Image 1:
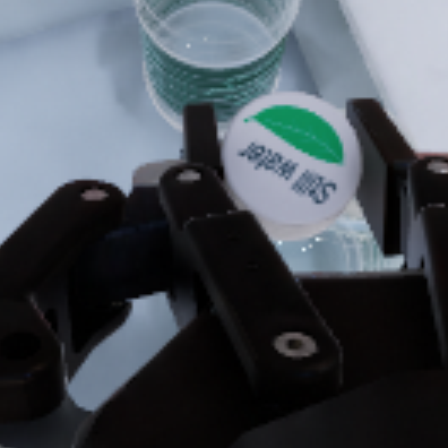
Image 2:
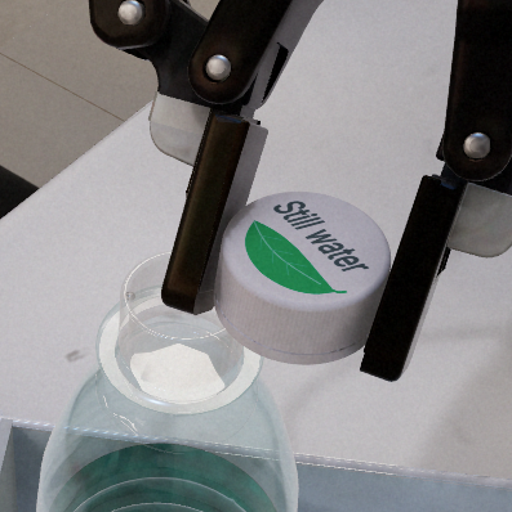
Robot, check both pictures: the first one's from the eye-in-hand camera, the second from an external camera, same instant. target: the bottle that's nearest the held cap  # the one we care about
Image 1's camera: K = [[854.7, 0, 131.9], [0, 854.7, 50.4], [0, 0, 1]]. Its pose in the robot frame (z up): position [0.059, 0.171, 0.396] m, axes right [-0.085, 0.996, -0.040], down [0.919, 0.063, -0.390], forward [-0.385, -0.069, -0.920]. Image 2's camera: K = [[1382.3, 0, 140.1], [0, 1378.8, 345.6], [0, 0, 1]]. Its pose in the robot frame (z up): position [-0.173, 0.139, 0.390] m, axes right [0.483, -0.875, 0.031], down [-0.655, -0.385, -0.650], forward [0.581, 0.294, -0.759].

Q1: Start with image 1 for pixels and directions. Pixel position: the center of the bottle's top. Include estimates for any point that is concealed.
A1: [368, 153]

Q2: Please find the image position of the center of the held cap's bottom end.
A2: [283, 172]

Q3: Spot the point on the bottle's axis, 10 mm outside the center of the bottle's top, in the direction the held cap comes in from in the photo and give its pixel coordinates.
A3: [377, 141]

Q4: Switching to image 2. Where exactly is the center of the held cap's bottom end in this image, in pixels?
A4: [297, 302]

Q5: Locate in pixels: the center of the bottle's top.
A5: [184, 294]

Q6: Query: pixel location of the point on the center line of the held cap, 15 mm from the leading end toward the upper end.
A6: [306, 247]

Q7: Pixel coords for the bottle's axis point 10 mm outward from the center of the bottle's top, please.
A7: [187, 258]

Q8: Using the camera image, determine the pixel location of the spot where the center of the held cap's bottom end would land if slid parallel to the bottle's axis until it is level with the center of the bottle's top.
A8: [295, 311]

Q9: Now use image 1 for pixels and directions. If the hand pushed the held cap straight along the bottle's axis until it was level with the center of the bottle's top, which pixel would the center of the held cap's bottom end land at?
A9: [282, 175]

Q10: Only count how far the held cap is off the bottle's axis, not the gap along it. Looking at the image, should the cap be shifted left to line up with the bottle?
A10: No

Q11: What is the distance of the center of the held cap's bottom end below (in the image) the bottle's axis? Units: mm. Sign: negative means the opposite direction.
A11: +5.3

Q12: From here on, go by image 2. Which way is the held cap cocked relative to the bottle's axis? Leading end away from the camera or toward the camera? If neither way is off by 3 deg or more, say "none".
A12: none
